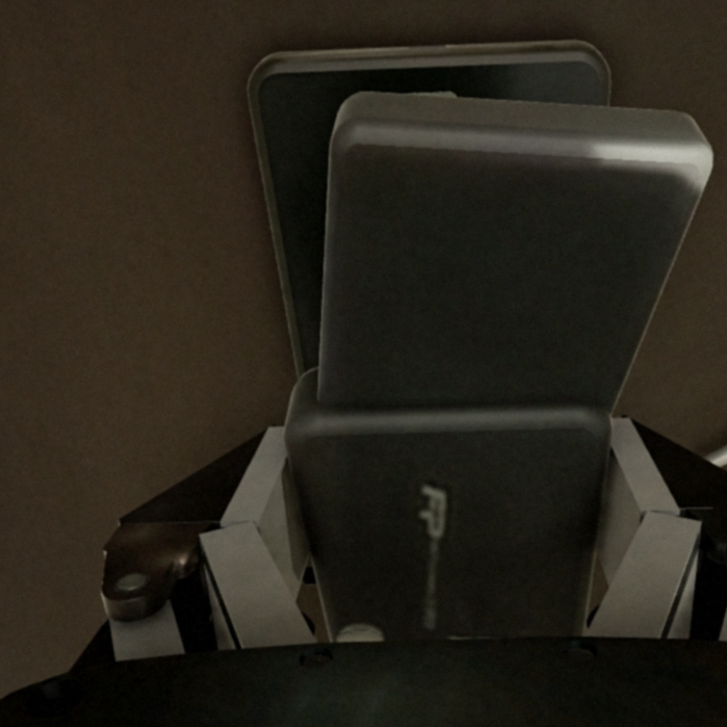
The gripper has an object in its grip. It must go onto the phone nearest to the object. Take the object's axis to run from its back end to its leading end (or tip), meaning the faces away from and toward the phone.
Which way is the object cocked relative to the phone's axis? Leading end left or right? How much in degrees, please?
Right, 1 deg
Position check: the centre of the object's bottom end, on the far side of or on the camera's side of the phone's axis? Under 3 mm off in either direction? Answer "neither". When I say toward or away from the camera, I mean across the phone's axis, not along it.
Camera's side
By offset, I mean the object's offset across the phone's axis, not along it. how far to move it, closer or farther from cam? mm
farther, 12.5 mm
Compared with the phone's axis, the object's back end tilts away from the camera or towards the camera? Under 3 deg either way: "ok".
Away
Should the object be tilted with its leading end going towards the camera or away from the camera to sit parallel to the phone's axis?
Away
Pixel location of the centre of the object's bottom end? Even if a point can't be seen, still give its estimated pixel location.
(459, 426)
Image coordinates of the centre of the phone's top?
(443, 378)
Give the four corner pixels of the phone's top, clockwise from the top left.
(239, 61), (615, 46), (572, 578), (334, 587)
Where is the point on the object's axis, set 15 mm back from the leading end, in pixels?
(460, 481)
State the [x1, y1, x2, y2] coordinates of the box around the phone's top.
[239, 46, 615, 587]
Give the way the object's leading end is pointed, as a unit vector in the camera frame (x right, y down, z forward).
[-0.01, -0.65, 0.76]
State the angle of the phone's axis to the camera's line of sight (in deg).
34 deg
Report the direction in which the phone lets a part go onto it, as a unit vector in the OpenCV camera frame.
[-0.02, -0.58, 0.81]
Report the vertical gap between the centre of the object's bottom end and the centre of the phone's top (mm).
35.8 mm
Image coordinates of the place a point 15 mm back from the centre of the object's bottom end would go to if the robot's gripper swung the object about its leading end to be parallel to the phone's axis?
(461, 476)
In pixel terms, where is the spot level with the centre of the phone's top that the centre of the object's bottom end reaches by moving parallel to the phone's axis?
(454, 333)
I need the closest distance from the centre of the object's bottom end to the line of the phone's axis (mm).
12.9 mm
